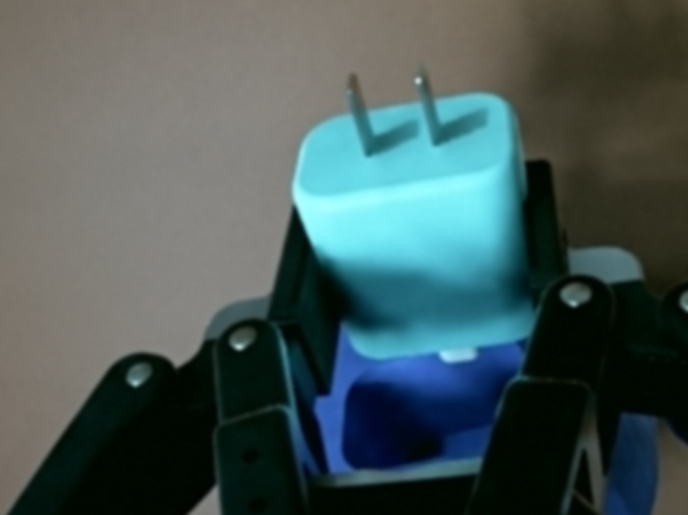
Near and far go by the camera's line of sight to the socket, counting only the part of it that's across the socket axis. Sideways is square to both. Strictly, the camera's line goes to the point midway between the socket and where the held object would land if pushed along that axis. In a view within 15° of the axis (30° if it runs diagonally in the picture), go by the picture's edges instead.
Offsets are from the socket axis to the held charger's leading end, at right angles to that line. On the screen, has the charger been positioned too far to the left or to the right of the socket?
It has been positioned too far to the right.
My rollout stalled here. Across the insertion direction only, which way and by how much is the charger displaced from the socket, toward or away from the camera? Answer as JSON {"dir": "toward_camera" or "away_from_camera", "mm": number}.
{"dir": "away_from_camera", "mm": 5.9}
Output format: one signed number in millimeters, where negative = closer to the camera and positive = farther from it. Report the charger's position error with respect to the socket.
5.9
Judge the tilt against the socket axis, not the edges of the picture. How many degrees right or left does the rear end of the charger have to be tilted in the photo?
10° left.
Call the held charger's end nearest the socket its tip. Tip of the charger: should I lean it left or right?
Right.
